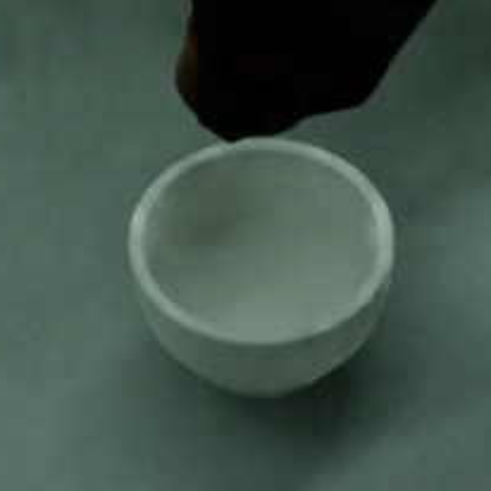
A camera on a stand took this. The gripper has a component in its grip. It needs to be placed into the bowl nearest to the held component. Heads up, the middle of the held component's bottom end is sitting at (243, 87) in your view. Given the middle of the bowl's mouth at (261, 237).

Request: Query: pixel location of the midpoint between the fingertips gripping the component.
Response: (243, 87)
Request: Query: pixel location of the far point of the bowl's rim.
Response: (259, 147)
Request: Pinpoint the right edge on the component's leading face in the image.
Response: (312, 96)
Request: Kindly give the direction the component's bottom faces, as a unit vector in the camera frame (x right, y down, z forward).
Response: [-0.18, 0.68, 0.71]
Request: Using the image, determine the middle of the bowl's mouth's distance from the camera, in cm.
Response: 151.5 cm
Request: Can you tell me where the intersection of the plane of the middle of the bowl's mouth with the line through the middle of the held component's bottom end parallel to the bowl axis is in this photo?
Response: (248, 291)
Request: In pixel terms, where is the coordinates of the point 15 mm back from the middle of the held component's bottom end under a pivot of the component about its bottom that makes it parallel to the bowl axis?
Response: (242, 58)
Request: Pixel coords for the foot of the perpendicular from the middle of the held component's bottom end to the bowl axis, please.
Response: (257, 33)
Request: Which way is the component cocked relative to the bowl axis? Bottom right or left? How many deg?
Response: 12.6° left
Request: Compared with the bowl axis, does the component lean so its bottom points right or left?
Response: left
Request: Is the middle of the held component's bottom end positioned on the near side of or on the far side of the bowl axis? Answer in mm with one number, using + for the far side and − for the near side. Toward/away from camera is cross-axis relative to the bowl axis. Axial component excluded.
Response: -24.5
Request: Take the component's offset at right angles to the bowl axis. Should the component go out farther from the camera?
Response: Yes
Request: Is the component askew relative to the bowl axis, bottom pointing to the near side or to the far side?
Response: near side
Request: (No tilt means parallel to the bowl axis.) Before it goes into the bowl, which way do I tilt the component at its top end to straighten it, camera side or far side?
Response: Camera side
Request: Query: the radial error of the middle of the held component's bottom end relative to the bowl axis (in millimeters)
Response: 25.1
